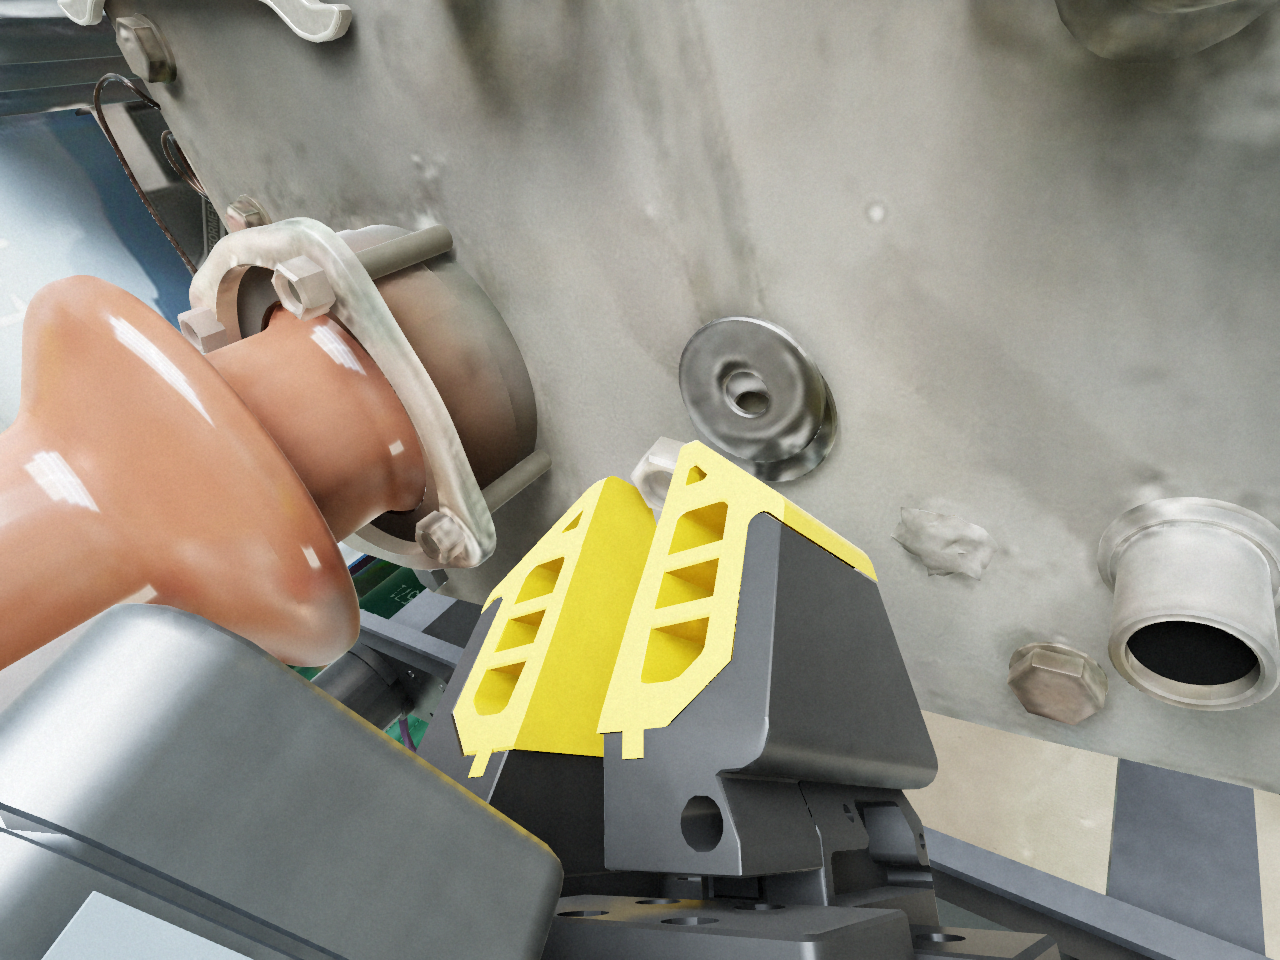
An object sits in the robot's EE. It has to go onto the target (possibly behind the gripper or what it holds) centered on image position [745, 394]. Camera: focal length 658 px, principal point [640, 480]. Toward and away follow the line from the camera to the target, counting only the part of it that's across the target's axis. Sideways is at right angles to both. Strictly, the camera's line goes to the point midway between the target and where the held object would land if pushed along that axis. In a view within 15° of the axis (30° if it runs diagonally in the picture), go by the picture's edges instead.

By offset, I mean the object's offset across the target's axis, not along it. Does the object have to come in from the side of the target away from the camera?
No

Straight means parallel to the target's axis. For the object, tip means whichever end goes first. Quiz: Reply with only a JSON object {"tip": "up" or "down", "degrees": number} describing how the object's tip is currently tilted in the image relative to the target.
{"tip": "up", "degrees": 10}

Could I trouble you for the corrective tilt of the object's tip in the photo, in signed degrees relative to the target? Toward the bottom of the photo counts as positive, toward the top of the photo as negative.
+10°

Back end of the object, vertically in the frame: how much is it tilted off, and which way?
10°, down
